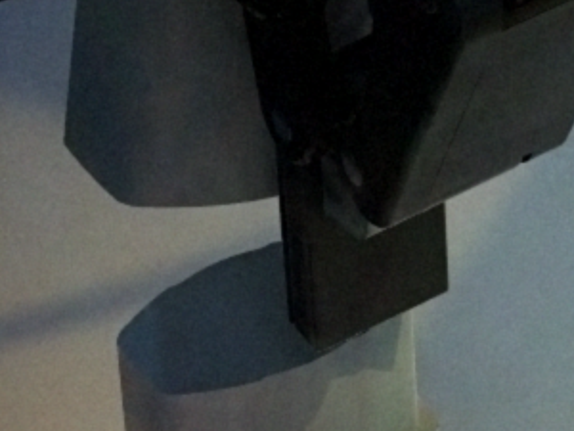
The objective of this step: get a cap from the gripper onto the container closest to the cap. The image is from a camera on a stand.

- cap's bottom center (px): (237, 131)
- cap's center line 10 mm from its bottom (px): (244, 69)
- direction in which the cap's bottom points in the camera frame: [-0.14, 0.78, 0.61]
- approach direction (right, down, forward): [0.00, 0.74, 0.67]
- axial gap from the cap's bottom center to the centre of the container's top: 27.7 mm
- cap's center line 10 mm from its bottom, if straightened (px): (233, 71)
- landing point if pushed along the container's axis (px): (248, 289)
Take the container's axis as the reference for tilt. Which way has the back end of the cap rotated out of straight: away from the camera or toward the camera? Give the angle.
Away from the camera, 3°
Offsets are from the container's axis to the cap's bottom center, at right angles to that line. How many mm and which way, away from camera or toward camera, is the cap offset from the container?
4.6 mm away from the camera.
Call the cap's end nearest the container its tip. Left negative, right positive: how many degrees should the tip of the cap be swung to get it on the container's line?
8°
